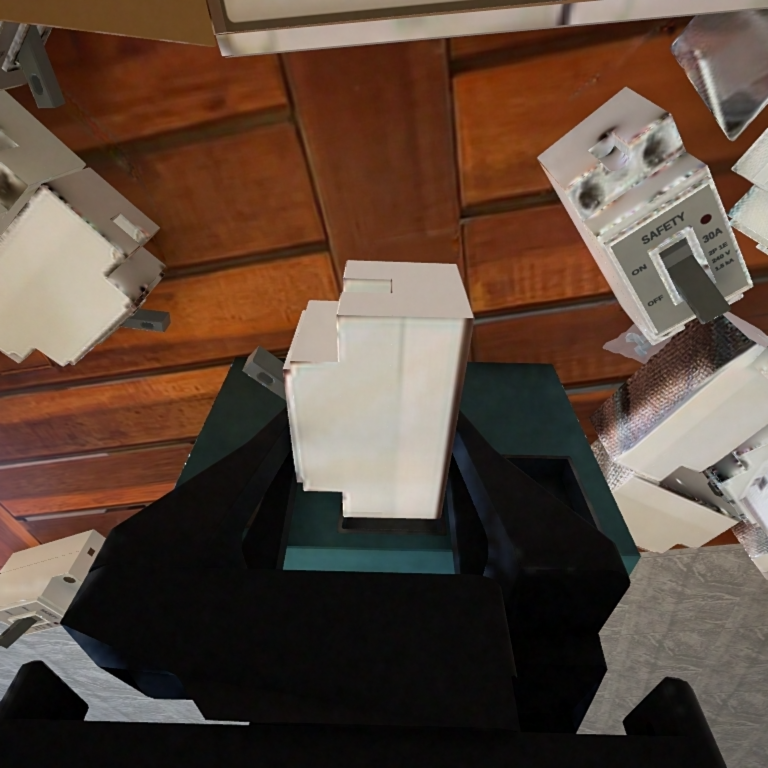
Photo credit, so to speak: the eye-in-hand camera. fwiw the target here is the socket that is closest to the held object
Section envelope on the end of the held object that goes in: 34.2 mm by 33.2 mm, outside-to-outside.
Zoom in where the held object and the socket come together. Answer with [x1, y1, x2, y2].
[210, 240, 600, 630]
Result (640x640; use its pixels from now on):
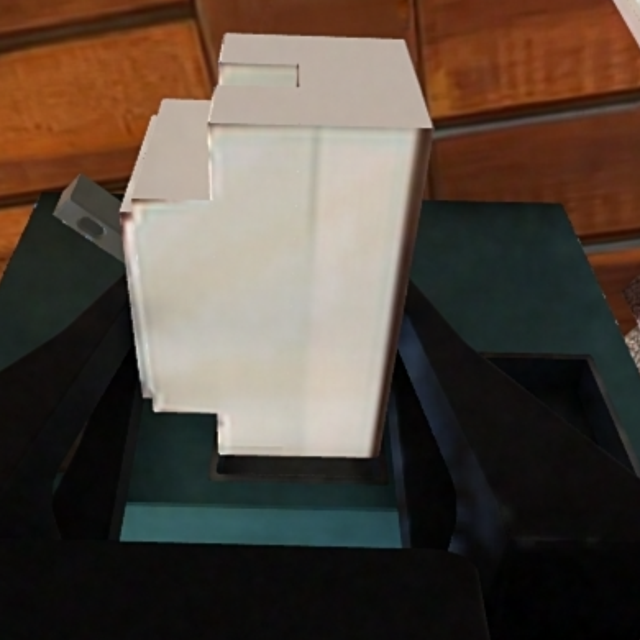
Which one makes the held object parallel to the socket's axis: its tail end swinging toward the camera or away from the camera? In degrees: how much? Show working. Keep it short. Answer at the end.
If it were straight, the held object would be seen about 41° from end-on
It's seen about 40° from end-on
Its tail end leans 41 - 40 = 1° toward the camera, so its leading end points away from the camera
Final answer: 1 degree away
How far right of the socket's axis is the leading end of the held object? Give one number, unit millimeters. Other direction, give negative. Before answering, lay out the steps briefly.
Leading end at (298, 395), socket at (298, 409)
Gap along the axis ≈ 1.8 mm
Pushed straight in, it lands at (298, 401)
Its miss has a component of 0.5 px left
Scale that way ≈ 4.44 px/mm
Offset = 0.5 / 4.44 = 0.1 mm
Final answer: -0.1
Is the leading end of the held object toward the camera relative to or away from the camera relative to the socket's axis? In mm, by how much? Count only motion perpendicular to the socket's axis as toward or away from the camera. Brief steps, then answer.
Leading end at (298, 395), socket at (298, 409)
Gap along the axis ≈ 1.8 mm
Pushed straight in, it lands at (298, 401)
Its miss has a component of 8.6 px away from the camera
Scale that way ≈ 3.46 px/mm
Offset = 8.6 / 3.46 = 2.5 mm
Final answer: 2.5 mm away
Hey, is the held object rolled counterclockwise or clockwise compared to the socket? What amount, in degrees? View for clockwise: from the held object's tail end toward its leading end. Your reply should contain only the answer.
0 degrees
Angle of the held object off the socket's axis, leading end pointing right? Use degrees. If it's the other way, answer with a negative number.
-1
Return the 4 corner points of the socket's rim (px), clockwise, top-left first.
(229, 351), (368, 354), (380, 478), (216, 474)
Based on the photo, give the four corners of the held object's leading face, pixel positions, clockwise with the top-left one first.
(230, 338), (367, 342), (377, 462), (218, 457)
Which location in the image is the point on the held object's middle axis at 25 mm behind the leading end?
(302, 316)
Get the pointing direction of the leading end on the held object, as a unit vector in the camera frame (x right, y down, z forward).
[-0.02, 0.78, 0.63]
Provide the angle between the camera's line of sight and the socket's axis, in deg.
40
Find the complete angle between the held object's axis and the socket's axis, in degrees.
1
